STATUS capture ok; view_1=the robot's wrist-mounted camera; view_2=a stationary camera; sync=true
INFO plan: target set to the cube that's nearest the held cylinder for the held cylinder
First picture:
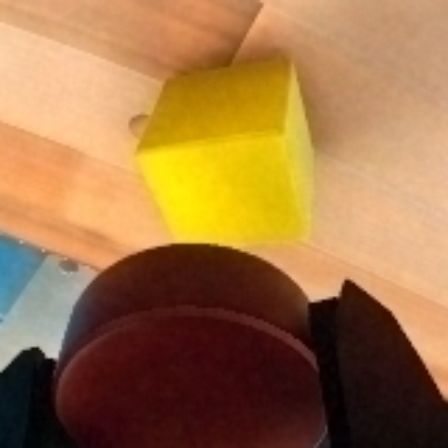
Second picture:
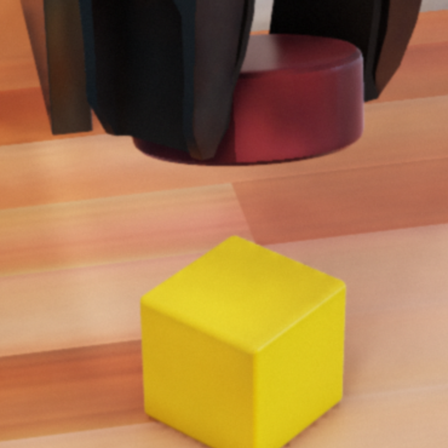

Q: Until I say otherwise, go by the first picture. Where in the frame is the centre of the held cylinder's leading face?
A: (194, 345)
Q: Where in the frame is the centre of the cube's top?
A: (224, 199)
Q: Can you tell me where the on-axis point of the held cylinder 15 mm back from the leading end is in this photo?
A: (192, 414)
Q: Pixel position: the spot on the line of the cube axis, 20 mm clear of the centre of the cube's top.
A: (208, 275)
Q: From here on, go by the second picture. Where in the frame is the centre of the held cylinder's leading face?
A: (247, 142)
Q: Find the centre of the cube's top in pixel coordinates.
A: (242, 288)
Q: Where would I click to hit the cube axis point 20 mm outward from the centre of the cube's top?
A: (242, 200)
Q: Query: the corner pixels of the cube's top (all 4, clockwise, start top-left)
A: (136, 296), (232, 231), (348, 281), (253, 350)
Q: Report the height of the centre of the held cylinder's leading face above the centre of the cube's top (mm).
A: 33 mm
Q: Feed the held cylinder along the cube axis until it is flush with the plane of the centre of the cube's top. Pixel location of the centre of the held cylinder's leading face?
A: (248, 293)
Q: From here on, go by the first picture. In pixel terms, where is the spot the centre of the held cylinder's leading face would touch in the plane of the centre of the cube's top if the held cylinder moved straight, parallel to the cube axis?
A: (223, 206)
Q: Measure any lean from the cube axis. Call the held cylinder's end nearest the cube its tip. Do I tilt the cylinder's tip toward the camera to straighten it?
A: Yes.
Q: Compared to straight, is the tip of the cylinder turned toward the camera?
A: No
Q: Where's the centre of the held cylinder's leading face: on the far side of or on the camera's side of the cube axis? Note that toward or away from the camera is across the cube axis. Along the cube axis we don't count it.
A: Far side
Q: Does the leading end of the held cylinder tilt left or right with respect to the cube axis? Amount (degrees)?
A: Left, 6°
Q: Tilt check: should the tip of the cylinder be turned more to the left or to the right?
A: right
